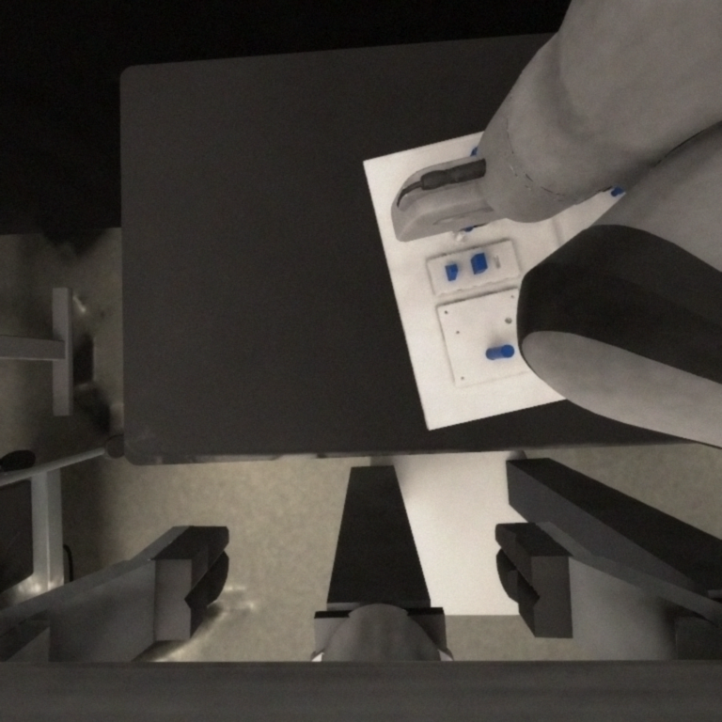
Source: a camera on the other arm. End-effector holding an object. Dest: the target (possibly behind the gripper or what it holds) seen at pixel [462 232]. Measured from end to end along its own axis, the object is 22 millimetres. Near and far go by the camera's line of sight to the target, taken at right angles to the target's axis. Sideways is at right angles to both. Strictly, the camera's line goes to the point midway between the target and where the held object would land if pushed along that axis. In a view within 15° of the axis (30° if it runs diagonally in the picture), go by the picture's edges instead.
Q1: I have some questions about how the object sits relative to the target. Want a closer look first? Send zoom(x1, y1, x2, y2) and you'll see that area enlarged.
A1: zoom(410, 180, 510, 280)
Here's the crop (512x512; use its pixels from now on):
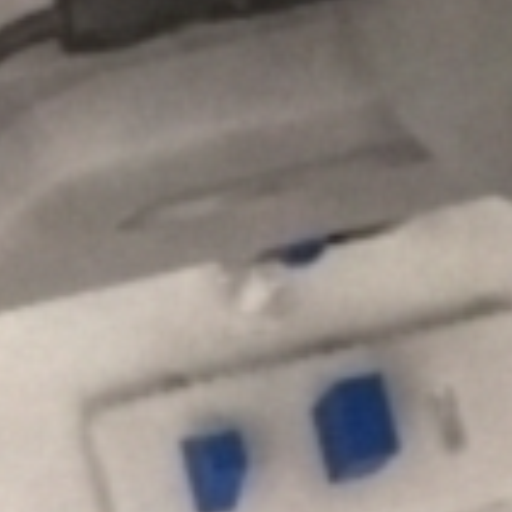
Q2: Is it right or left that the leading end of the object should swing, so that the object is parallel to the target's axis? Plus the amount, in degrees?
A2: Unclear from this view: somewhere between 16° left and 18° right. A closer look or another angle would help.
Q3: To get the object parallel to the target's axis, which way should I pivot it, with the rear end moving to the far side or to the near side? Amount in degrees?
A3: Can't tell exactly from this view: somewhere between 19° to the near side and 15° to the far side. I'd look again from closer, or from another side.
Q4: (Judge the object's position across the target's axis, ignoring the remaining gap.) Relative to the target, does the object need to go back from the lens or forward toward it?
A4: Back from the lens, 4.7 mm.
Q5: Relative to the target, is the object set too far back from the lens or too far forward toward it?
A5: Too far forward toward the lens, 4.7 mm.
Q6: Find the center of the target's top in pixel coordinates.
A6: (270, 271)
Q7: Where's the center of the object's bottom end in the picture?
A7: (295, 243)
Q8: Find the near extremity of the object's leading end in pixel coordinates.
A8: (280, 264)
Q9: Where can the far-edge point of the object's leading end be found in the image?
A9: (310, 222)
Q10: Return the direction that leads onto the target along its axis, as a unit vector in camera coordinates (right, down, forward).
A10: [0.03, 0.04, 1.00]
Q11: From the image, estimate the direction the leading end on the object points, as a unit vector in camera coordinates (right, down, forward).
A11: [0.06, 0.19, 0.98]
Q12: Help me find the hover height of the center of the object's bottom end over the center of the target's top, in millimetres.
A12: 21.7
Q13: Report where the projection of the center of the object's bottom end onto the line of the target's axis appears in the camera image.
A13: (302, 224)
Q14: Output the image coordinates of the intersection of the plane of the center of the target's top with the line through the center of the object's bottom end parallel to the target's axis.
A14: (264, 288)
